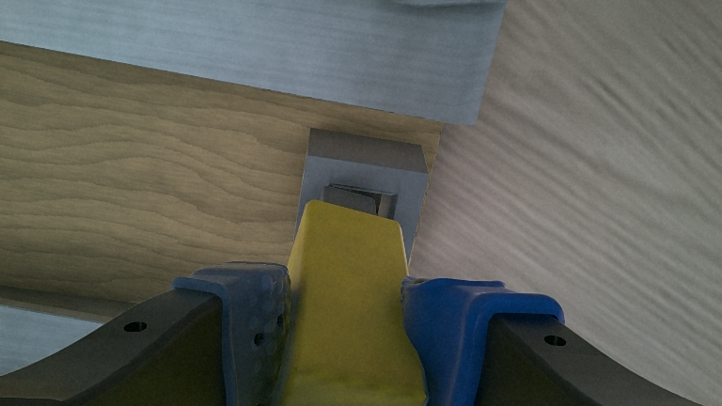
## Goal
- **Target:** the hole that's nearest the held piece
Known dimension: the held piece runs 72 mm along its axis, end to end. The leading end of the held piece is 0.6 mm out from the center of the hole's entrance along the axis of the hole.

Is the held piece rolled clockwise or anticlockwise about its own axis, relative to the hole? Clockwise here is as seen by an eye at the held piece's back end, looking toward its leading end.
clockwise

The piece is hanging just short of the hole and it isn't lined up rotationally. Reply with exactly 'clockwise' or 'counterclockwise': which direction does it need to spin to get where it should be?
counterclockwise

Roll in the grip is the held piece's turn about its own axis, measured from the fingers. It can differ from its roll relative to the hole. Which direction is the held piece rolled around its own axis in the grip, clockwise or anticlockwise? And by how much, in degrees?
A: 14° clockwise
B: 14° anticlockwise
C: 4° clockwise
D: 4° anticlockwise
A

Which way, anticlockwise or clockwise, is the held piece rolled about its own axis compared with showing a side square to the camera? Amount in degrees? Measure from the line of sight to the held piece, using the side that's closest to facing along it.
clockwise, 17°

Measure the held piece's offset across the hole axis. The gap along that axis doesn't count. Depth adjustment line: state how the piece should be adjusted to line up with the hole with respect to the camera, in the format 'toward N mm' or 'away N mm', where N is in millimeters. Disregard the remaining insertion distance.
away 2.9 mm
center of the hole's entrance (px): [358, 219]
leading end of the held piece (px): [342, 209]
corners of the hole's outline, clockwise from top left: [331, 185], [396, 195], [384, 251], [321, 242]
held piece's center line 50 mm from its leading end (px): [342, 341]
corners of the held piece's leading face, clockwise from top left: [325, 183], [371, 195], [357, 235], [313, 223]
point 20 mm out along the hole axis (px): [359, 263]
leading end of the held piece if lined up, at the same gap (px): [358, 220]
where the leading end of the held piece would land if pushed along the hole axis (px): [342, 208]
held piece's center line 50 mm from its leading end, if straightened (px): [341, 341]
